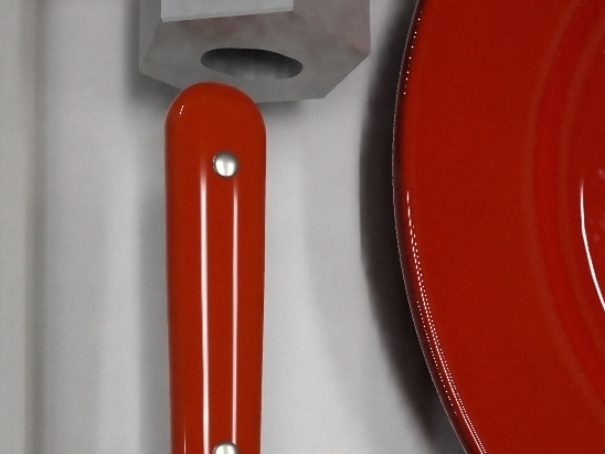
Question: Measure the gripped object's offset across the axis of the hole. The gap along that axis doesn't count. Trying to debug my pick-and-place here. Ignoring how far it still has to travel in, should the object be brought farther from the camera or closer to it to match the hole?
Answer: Farther
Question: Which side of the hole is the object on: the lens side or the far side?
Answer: the lens side
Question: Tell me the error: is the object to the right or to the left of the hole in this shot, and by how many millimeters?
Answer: To the left, 6.9 millimeters
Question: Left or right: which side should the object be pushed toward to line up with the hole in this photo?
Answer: right
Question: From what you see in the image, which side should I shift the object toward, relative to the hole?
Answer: The right
